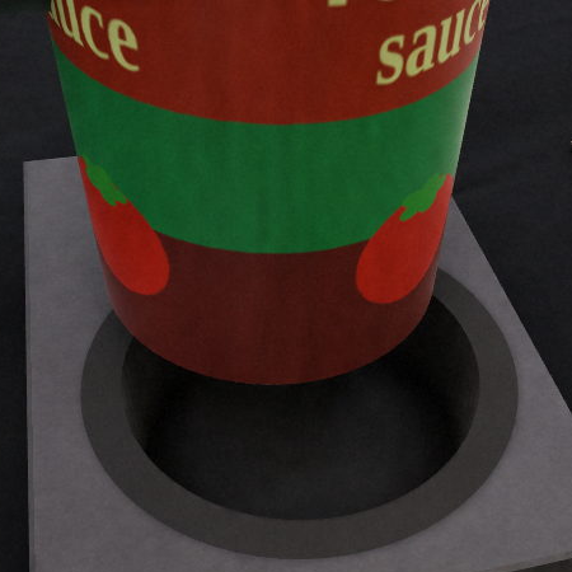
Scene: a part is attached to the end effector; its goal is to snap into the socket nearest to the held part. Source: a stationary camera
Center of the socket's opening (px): (302, 367)
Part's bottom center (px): (272, 264)
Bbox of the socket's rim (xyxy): [122, 251, 478, 520]
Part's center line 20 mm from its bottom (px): (271, 176)
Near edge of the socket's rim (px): (308, 520)
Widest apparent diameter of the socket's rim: 358 px
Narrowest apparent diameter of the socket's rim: 268 px
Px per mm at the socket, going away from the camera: 3.9
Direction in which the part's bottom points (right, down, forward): [-0.06, 0.63, 0.77]
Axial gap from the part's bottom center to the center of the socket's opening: 8 mm
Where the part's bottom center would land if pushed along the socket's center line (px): (273, 295)
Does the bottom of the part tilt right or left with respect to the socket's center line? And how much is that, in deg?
1° left
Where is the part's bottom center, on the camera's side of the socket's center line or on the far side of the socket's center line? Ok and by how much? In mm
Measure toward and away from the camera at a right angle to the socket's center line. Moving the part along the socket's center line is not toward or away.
20 mm to the far side
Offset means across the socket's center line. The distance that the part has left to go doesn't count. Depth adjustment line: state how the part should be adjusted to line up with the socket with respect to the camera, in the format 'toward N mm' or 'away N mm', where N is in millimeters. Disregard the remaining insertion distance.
toward 20 mm
